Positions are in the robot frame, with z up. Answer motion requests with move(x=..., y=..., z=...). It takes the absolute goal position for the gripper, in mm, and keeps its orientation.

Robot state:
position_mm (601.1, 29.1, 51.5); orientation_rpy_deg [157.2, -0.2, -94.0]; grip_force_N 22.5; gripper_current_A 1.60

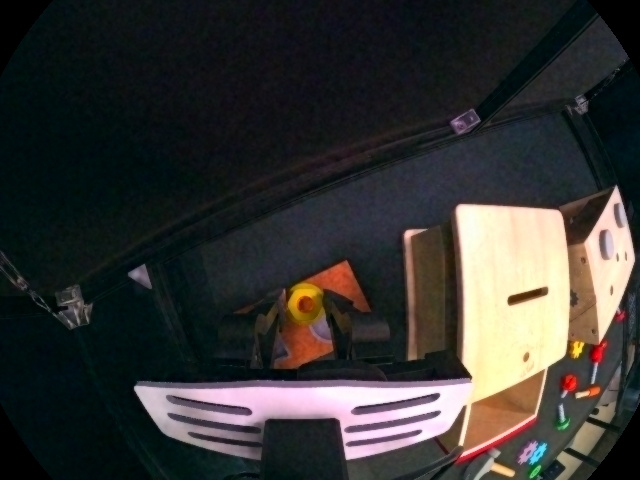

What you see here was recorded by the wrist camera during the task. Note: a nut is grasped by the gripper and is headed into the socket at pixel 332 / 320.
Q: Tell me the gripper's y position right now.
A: 29.1

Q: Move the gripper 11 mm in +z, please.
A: move(x=601.1, y=29.1, z=62.5)
